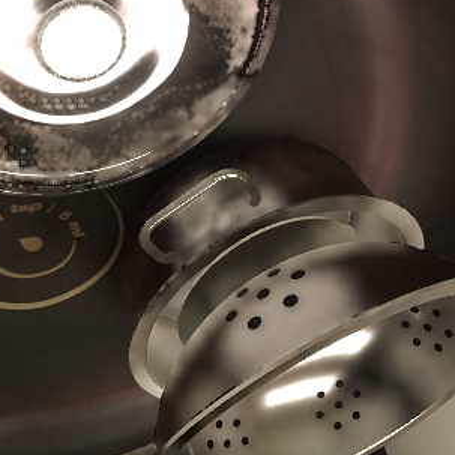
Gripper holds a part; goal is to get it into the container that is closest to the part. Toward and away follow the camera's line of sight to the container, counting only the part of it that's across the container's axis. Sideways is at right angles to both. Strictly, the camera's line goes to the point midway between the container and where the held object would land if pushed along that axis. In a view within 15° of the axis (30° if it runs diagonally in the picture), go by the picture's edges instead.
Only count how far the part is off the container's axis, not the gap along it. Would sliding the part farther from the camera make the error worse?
No

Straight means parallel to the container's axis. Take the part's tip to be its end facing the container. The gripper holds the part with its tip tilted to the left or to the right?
The tip is tilted to the left.

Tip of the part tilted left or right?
Left

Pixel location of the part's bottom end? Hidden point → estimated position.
(274, 296)

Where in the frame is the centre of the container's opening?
(287, 324)

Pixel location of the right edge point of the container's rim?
(412, 257)

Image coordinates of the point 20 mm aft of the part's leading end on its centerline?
(308, 356)

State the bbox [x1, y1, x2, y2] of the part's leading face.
[176, 216, 361, 358]

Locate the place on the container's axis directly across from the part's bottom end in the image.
(289, 326)

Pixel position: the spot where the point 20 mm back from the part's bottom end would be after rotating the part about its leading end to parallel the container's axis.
(305, 358)

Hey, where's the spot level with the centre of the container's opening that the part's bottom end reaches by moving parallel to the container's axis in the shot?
(273, 293)
